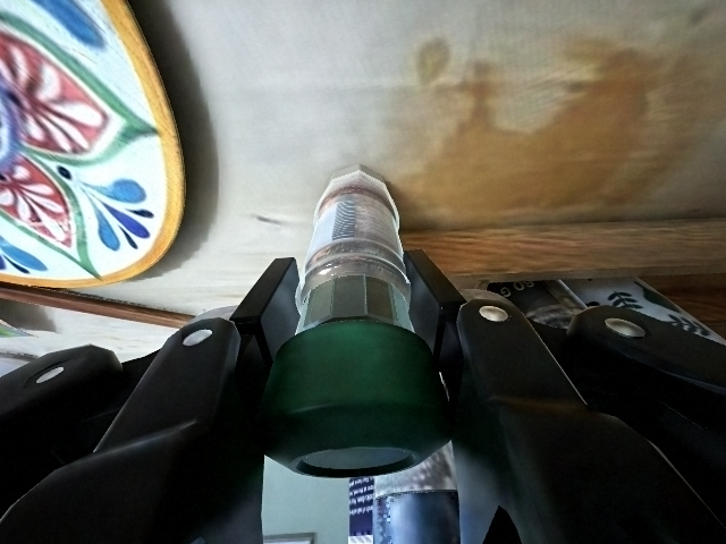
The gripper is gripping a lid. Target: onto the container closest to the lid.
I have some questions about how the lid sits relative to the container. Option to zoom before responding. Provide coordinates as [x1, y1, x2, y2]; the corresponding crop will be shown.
[230, 270, 500, 540]
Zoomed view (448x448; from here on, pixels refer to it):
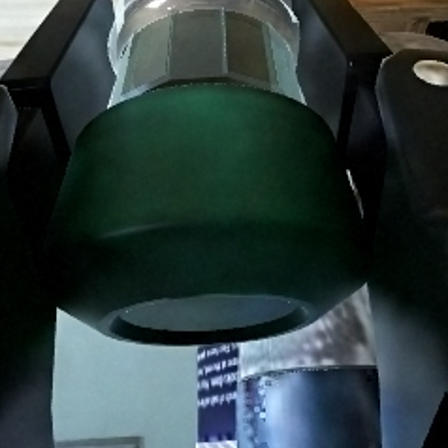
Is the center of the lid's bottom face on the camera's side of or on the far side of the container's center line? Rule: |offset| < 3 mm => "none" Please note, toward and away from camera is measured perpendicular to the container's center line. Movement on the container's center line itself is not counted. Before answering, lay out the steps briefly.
Leading end at (206, 163), container at (207, 134)
Gap along the axis ≈ 7.3 mm
Pushed straight on, it lands at (206, 121)
Its miss has a component of 12.1 px towards the camera
Scale that way ≈ 3.22 px/mm
Offset = 12.1 / 3.22 = 3.8 mm
Answer: Camera's side
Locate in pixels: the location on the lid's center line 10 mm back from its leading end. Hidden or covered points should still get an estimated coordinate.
(207, 234)
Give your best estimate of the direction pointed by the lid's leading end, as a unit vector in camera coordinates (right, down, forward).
[-0.05, -0.64, 0.76]
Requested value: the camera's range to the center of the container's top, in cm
7.1 cm
